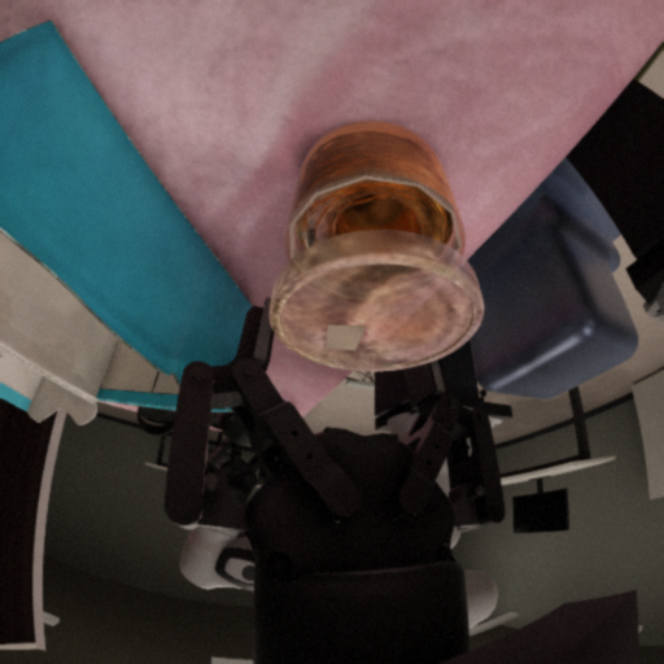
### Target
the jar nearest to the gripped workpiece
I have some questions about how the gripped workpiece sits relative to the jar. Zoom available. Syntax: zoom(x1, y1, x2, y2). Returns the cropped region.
zoom(200, 120, 490, 410)
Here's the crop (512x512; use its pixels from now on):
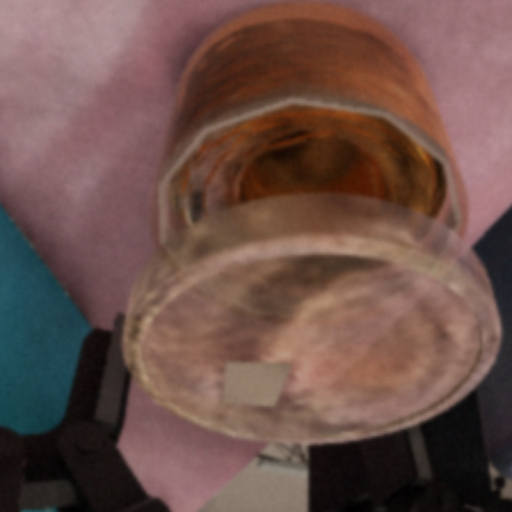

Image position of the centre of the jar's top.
(309, 229)

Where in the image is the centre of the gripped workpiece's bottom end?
(311, 330)

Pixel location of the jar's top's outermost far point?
(311, 318)

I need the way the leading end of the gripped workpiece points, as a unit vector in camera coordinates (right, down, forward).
[0.04, -0.86, 0.50]

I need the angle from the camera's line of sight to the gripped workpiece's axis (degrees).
55.5°

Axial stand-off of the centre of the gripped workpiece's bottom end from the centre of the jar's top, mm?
27.4 mm

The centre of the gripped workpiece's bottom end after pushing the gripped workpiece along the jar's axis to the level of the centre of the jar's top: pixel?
(309, 247)

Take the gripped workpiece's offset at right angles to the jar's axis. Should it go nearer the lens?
Yes

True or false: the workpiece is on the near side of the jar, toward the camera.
False

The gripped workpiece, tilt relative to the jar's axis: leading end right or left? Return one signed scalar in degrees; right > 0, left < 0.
-1.2

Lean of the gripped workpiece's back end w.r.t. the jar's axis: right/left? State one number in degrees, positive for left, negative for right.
-1.2
